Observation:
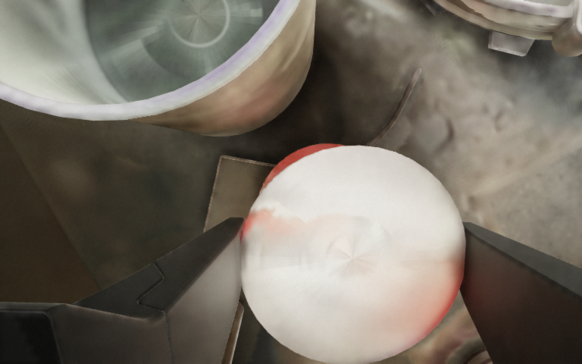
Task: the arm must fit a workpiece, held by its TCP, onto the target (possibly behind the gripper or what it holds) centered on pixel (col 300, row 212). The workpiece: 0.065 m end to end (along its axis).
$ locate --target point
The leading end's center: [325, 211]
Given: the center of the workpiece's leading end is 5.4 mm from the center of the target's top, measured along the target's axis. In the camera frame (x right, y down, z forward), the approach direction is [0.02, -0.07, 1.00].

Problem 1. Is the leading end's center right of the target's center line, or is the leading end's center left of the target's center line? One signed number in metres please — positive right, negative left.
0.0104

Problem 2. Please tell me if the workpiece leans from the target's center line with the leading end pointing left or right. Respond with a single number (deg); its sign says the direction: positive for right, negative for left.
-1

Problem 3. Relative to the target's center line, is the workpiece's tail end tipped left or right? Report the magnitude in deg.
1° right

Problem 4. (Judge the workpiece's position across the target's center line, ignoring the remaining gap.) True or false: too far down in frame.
False

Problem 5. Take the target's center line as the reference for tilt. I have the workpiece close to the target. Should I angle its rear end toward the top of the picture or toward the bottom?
Top

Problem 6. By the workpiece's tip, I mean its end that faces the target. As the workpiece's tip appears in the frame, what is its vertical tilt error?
Tip tilted up

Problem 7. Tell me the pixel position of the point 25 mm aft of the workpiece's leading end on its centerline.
[332, 224]

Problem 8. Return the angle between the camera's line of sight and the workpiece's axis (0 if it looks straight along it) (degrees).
11

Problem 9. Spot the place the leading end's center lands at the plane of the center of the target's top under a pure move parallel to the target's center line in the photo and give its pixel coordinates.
[324, 210]
